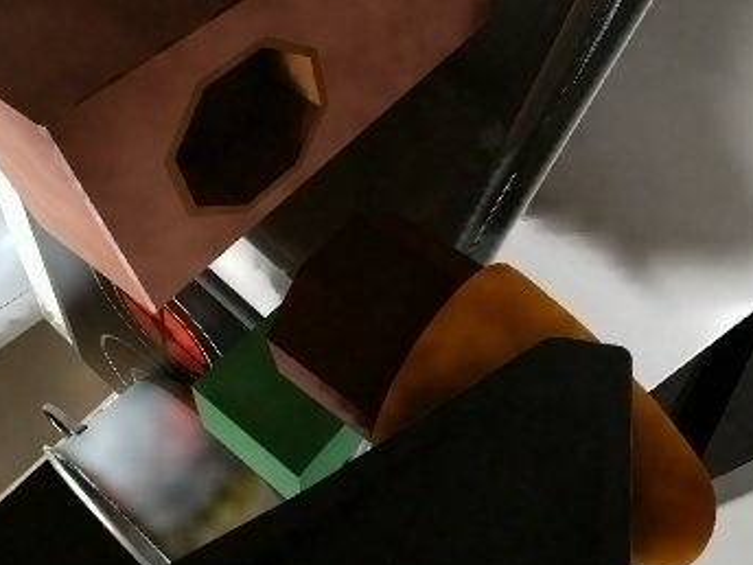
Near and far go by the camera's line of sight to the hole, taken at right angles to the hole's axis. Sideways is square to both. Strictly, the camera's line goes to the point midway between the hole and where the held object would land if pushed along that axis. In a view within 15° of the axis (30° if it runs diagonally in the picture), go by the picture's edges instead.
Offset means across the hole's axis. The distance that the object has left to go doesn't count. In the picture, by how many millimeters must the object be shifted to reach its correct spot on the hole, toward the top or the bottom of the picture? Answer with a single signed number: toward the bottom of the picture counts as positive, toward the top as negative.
-15 mm

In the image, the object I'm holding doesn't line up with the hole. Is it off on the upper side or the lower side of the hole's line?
lower
